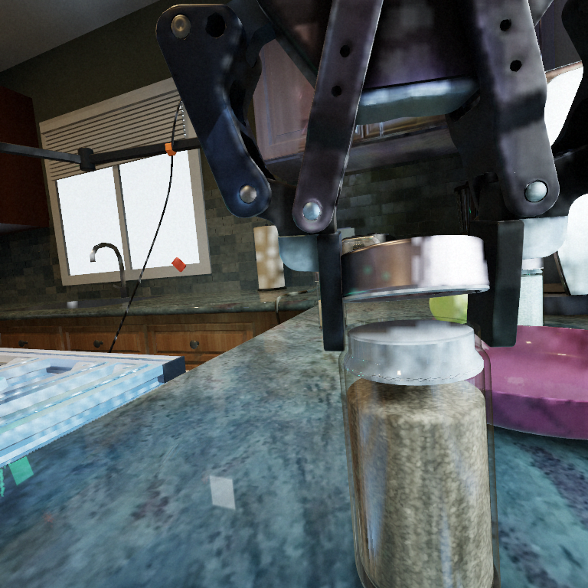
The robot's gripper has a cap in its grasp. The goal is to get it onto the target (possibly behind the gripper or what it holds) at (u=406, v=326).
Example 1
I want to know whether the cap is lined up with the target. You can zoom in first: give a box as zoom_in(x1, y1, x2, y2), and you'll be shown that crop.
zoom_in(290, 150, 580, 440)
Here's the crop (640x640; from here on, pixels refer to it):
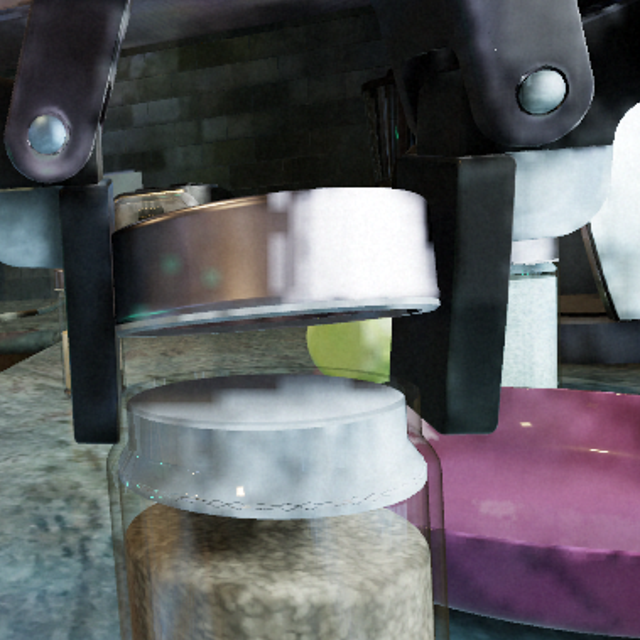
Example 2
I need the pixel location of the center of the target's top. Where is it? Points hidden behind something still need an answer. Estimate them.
[257, 389]
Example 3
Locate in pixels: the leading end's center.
[264, 324]
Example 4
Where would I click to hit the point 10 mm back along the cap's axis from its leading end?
[258, 256]
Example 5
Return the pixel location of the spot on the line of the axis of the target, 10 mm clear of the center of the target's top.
[253, 318]
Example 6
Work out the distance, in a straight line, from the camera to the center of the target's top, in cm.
10.9 cm
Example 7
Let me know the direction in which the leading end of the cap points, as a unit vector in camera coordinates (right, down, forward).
[0.07, 0.99, -0.08]
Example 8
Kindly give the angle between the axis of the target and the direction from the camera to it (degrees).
78 deg
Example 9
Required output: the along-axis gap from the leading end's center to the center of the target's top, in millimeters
8.5 mm
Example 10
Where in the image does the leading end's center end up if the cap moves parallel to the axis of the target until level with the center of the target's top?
[267, 382]
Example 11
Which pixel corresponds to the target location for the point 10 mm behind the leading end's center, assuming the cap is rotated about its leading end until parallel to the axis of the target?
[260, 256]
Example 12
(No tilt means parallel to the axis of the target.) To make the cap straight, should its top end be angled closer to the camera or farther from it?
It should be angled closer to the camera.
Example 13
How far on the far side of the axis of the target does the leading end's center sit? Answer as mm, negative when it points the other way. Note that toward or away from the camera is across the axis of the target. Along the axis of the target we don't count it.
5.2
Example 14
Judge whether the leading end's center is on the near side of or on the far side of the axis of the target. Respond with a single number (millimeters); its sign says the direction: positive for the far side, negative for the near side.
5.2
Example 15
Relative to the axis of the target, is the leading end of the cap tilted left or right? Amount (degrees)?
right, 2 deg
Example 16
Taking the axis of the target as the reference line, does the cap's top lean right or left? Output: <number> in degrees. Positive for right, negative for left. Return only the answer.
-2
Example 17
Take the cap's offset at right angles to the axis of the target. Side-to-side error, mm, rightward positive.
1.4 mm
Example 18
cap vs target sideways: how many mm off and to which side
1.4 mm, right
